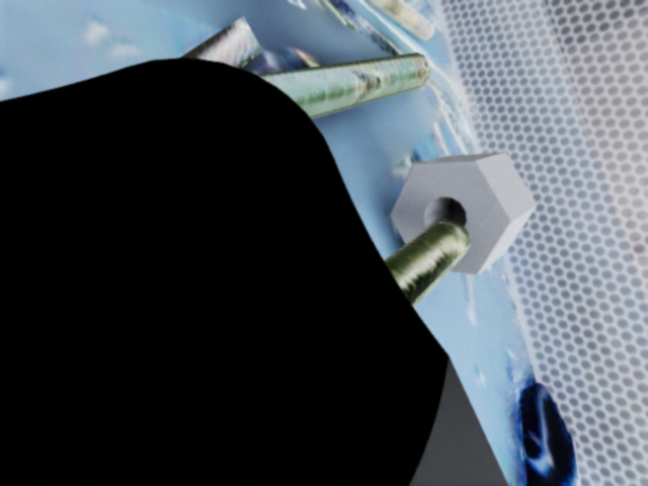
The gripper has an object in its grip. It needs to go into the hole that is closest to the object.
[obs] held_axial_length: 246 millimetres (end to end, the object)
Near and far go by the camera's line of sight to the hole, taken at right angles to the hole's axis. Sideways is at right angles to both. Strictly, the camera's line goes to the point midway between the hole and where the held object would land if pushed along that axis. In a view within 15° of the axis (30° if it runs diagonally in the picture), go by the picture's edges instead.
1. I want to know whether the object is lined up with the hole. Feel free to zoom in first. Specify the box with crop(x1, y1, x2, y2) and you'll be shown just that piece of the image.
crop(350, 90, 570, 310)
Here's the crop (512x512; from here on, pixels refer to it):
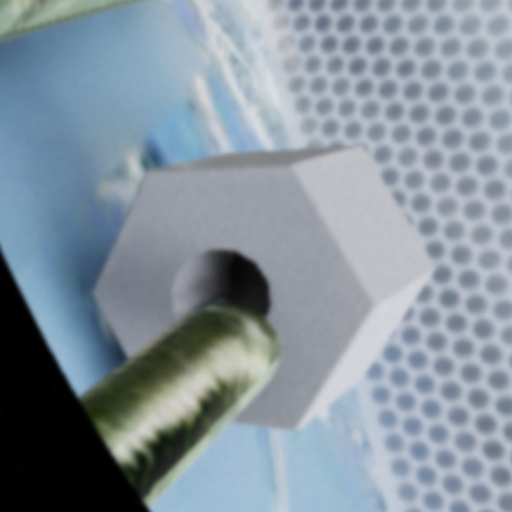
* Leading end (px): [226, 348]
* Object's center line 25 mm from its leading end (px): [186, 385]
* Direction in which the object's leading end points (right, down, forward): [0.58, -0.33, 0.75]
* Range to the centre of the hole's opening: 27.1 cm
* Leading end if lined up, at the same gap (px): [172, 320]
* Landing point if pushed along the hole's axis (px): [271, 324]
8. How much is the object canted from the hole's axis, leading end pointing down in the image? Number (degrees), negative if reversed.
-6.2
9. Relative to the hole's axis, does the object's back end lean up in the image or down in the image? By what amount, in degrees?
6.2° down
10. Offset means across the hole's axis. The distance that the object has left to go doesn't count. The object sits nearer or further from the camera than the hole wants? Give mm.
Nearer, 9.4 mm.
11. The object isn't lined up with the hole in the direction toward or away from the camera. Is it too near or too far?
Too near
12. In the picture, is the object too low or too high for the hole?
It's too low in the picture.
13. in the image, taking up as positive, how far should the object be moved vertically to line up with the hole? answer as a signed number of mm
+12.0 mm
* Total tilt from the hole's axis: 6.3°
